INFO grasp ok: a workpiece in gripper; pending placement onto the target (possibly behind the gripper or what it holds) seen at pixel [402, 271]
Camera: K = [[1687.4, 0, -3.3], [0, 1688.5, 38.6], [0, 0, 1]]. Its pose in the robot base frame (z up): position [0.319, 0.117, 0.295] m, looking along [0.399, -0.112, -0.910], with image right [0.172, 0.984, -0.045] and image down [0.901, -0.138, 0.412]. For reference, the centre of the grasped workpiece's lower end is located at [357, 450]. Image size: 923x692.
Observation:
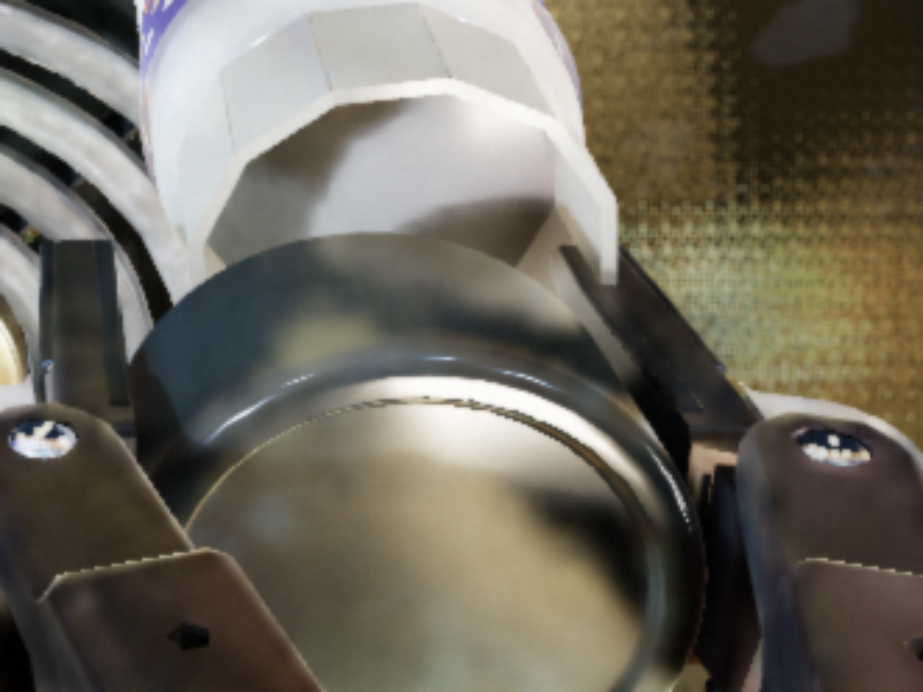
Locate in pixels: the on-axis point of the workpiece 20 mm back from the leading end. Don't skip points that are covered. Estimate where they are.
[405, 601]
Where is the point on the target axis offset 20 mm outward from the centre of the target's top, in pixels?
[445, 405]
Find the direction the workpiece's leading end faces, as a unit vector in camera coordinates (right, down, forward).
[0.02, -0.35, 0.94]
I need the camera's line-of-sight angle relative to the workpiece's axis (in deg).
35.8°
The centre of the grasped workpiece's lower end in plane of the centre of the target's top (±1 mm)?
no
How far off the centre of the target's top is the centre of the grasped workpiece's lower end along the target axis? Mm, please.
10.9 mm
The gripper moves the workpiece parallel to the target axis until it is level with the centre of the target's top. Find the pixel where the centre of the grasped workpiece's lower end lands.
[340, 377]
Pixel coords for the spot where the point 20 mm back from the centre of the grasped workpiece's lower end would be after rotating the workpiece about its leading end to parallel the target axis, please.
[396, 614]
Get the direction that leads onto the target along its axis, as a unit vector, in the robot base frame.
[0.00, 0.00, -1.00]
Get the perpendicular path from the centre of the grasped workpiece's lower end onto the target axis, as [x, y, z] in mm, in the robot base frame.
[-10.9, 6.5, 0.0]
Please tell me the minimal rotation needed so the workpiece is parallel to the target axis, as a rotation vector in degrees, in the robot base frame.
[2, 3, 0]
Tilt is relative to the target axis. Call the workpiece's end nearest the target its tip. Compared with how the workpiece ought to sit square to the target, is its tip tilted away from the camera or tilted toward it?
Away from the camera
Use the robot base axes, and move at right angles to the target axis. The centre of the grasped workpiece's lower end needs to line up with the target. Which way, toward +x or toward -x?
-x
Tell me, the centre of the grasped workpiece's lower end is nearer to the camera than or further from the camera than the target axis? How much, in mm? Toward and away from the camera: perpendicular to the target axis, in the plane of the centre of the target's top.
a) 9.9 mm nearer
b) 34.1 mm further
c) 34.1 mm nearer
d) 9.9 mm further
d
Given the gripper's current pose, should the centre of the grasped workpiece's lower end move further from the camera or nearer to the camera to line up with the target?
nearer
